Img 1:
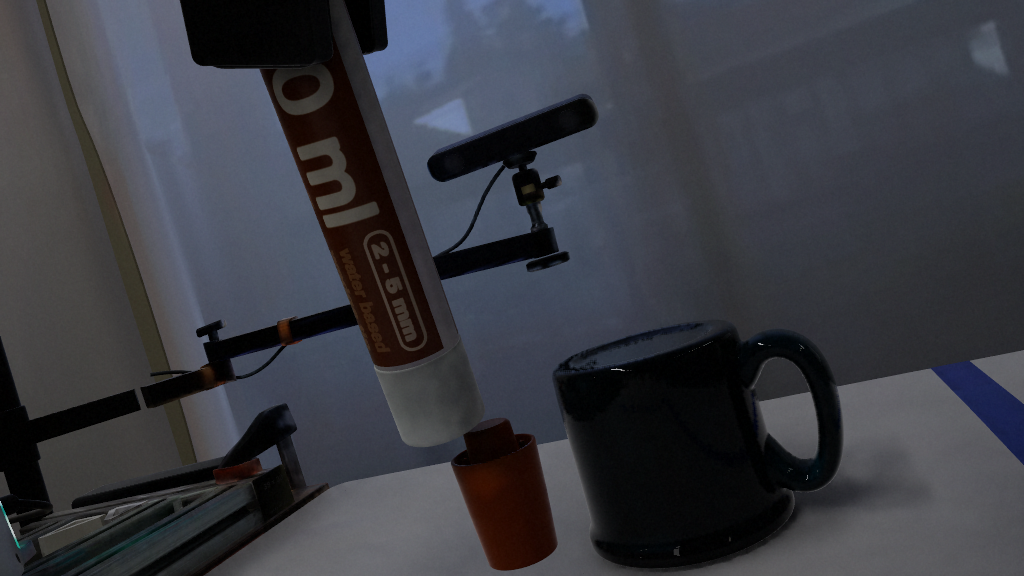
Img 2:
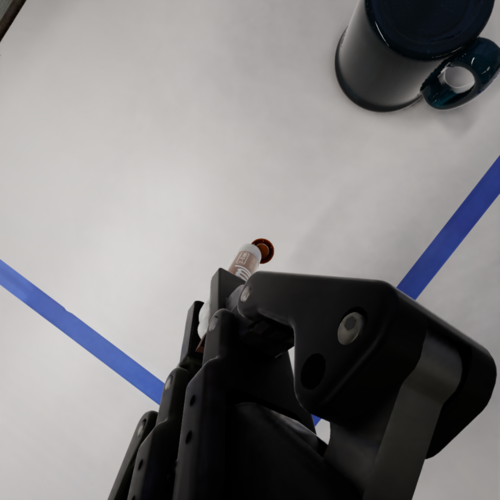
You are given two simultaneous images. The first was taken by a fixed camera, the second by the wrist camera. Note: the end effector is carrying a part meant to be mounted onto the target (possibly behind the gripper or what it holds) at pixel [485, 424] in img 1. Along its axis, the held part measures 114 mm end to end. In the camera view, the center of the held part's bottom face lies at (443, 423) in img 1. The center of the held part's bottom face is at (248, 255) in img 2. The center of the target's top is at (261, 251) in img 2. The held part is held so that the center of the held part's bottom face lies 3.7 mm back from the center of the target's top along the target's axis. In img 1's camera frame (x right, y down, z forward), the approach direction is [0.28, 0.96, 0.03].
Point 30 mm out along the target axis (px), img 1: (444, 285)
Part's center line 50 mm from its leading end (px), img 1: (356, 183)
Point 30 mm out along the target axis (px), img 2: (260, 253)
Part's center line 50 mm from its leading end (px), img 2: (235, 283)
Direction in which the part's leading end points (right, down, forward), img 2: [0.14, -0.28, 0.95]
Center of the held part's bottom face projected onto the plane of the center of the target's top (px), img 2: (249, 255)
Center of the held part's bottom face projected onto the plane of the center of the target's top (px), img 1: (449, 440)
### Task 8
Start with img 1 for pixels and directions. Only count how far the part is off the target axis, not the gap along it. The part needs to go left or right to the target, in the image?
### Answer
Right
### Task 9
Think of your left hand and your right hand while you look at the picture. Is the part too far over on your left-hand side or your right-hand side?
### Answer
It's too far over on the left-hand side.
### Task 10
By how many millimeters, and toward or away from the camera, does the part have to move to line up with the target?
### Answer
4.0 mm away from the camera.
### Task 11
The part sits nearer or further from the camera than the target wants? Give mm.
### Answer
Nearer, 4.0 mm.
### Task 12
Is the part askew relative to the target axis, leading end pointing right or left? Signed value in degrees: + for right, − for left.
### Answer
+3
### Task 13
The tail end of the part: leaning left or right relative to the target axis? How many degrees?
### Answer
Left, 3°
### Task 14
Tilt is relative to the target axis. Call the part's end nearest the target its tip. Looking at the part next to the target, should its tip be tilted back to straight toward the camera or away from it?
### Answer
Its tip should be tilted back toward the camera.
